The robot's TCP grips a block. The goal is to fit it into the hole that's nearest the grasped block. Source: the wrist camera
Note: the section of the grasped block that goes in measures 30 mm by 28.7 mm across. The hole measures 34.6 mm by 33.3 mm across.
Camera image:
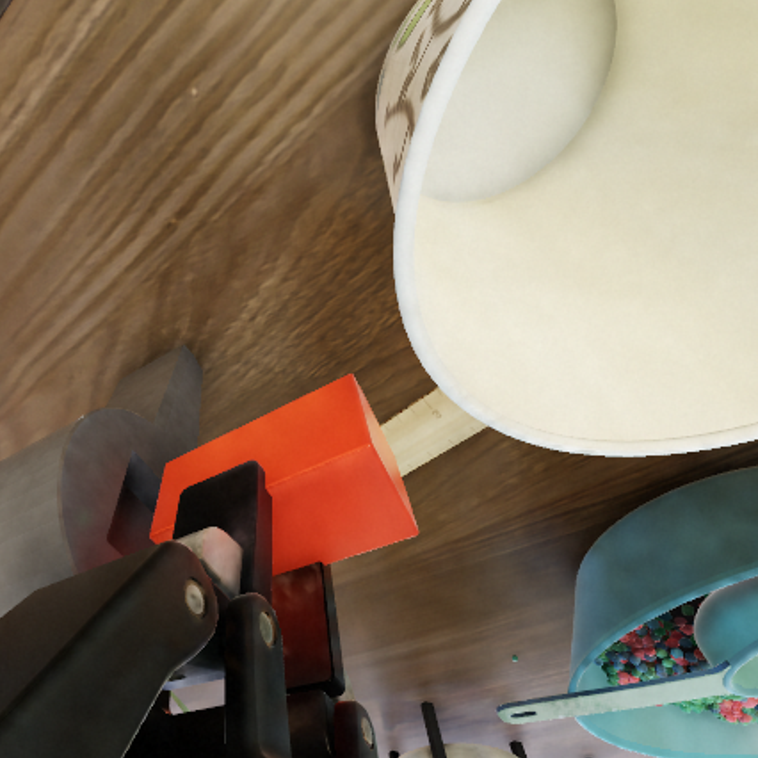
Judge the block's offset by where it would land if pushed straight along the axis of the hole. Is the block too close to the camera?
No.
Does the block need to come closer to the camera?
Yes.
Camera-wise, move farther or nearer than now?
Nearer
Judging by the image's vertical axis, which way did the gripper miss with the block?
Down
